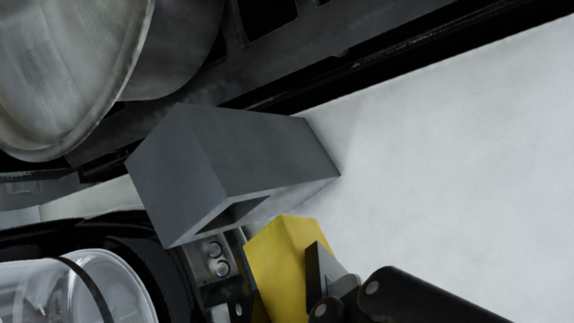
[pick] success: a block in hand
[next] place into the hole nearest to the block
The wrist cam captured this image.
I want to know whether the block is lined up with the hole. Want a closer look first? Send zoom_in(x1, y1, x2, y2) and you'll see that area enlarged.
zoom_in(170, 123, 370, 323)
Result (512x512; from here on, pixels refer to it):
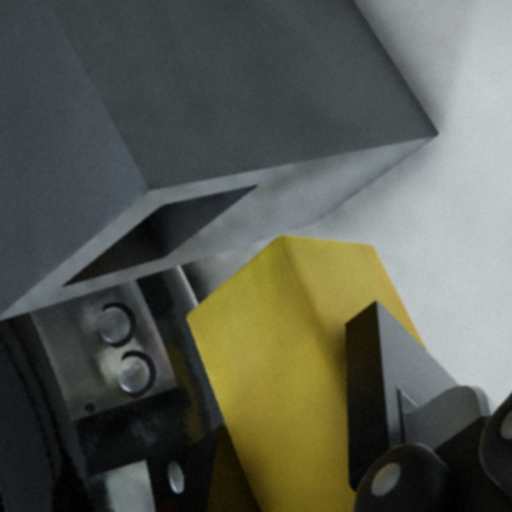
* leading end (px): x=280, y=277
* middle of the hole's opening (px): x=163, y=234
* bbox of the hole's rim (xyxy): [59, 183, 260, 288]
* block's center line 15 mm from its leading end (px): x=313, y=351
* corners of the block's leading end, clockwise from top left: x=182, y=315, x=279, y=231, x=374, y=241, x=281, y=316
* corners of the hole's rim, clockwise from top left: x=59, y=288, x=161, y=205, x=260, y=183, x=164, y=257
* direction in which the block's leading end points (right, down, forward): [-0.39, -0.76, 0.52]
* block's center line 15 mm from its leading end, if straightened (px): x=322, y=351
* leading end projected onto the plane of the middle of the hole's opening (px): x=240, y=205
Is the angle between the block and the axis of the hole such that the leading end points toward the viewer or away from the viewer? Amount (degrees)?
15° away
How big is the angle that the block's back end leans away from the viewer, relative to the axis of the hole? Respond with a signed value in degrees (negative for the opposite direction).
-15
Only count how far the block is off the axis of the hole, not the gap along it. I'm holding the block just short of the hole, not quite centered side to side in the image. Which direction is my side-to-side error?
Rightward.
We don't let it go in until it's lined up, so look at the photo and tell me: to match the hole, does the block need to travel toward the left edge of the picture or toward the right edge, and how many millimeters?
Toward the left edge, 14 mm
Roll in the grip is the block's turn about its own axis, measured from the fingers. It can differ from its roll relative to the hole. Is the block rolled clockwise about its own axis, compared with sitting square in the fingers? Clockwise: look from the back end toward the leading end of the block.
no
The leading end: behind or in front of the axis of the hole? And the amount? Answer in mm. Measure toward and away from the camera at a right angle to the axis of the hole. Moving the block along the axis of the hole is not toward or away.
11 mm behind
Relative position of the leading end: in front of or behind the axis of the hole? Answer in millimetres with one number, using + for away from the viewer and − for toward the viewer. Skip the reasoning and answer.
+11
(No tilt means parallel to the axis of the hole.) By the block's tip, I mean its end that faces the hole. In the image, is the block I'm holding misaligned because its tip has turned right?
Yes
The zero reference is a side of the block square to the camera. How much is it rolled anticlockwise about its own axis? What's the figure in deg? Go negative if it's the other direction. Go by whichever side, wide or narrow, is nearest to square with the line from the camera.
+36
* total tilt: 16°
